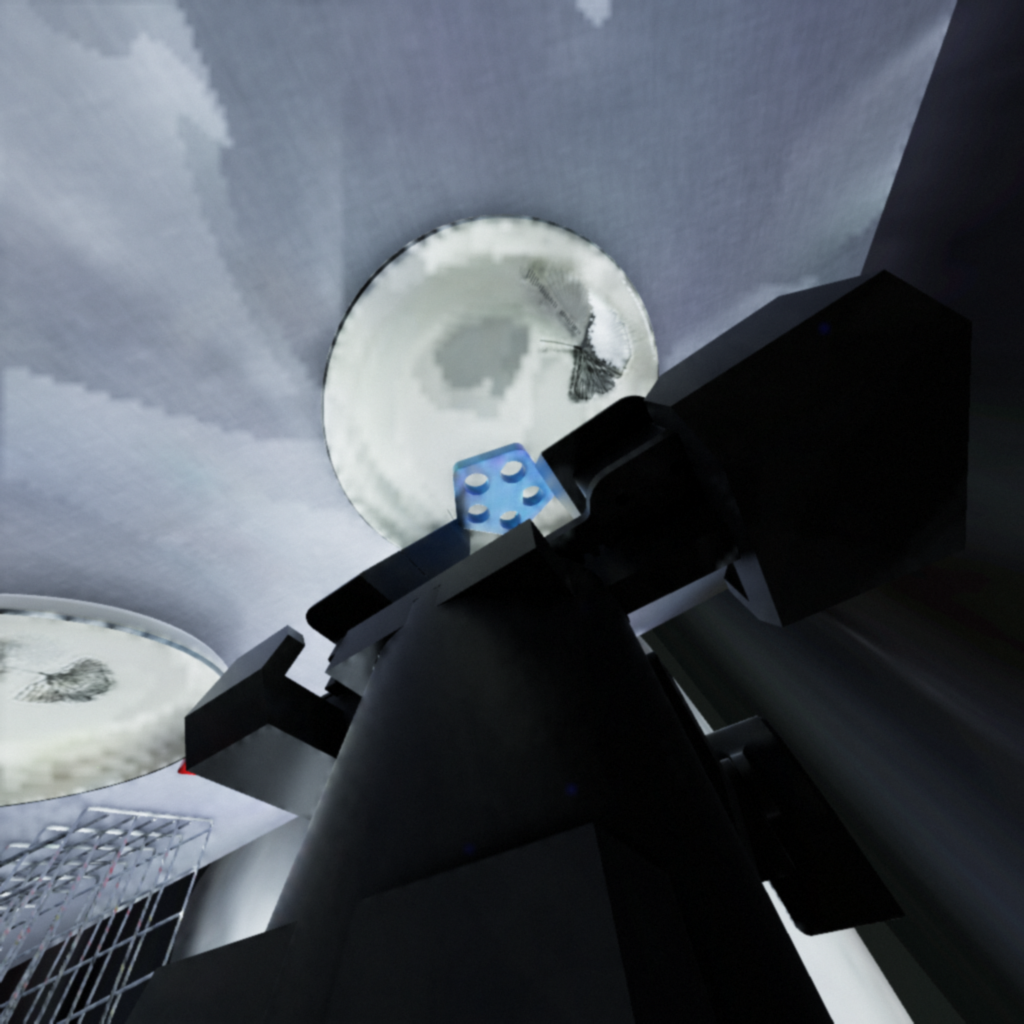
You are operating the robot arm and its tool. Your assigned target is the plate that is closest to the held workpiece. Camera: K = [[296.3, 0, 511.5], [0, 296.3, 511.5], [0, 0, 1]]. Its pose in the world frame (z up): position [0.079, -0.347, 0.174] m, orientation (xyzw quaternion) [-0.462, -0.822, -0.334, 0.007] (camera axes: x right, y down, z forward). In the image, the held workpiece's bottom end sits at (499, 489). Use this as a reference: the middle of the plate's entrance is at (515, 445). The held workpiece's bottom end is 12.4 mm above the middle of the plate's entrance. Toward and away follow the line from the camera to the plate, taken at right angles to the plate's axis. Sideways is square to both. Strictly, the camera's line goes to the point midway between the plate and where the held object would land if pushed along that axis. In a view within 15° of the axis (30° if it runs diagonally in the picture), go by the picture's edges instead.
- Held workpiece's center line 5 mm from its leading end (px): (501, 495)
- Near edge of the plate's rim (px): (396, 264)
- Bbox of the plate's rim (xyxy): [330, 223, 655, 566]
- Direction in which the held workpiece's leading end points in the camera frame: [-0.18, -0.60, 0.78]
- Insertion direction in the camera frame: [-0.32, -0.54, 0.78]
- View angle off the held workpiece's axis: 34°
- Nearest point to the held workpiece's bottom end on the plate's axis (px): (523, 454)
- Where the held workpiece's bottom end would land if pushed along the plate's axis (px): (493, 479)

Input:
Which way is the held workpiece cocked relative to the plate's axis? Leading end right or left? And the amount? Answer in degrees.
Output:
Right, 8°

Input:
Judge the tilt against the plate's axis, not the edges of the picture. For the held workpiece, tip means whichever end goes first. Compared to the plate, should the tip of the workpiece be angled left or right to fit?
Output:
Left.

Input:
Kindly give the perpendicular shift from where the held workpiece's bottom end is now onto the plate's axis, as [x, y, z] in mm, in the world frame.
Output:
[-22.3, -0.3, 0.0]

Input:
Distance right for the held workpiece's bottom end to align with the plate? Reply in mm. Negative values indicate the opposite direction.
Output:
21

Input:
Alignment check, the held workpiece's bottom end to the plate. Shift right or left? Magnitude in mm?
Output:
Right, 21 mm

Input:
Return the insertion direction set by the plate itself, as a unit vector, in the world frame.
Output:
[0.00, 0.00, -1.00]

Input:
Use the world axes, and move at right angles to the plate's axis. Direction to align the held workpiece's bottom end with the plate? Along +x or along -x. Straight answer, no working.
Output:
-x

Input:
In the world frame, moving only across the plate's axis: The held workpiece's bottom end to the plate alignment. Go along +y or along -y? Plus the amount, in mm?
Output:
0 mm

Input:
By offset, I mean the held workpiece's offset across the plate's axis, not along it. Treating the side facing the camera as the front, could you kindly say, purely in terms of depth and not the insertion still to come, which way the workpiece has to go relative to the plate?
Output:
Toward the front
